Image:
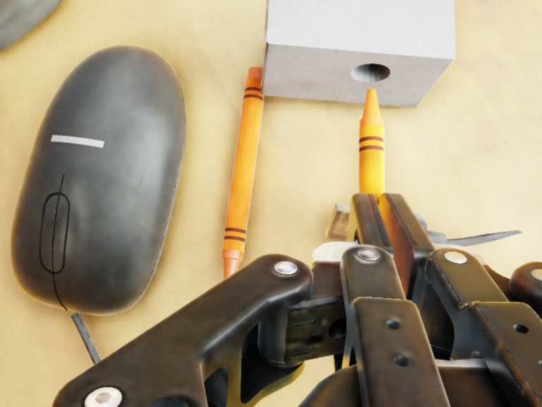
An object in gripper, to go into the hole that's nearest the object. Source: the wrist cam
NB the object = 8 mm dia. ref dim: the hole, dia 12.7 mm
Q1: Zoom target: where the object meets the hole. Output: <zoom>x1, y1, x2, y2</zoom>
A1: <zoom>300, 40, 450, 190</zoom>
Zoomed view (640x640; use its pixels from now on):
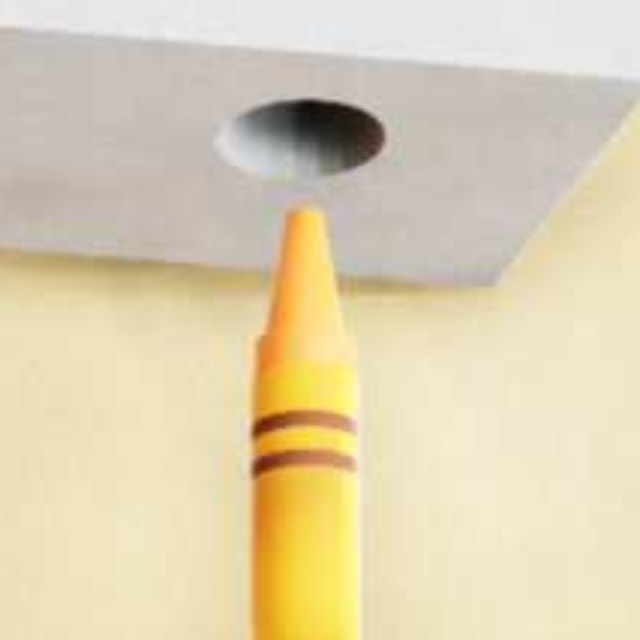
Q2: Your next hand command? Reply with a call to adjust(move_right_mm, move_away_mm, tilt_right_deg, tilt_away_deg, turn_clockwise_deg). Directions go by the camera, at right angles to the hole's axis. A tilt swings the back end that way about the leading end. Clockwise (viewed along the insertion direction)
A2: adjust(-0.3, -1.6, -1, -1, 0)
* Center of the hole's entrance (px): x=301, y=140
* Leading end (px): x=303, y=210
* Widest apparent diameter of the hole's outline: 169 px
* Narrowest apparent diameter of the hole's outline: 79 px
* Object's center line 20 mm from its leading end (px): x=304, y=457
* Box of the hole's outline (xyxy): [216, 99, 385, 179]
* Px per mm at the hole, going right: 13.2
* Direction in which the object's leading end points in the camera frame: [0.04, -0.97, 0.23]
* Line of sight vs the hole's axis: 63°
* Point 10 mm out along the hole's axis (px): x=299, y=261
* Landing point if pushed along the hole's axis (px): x=304, y=150
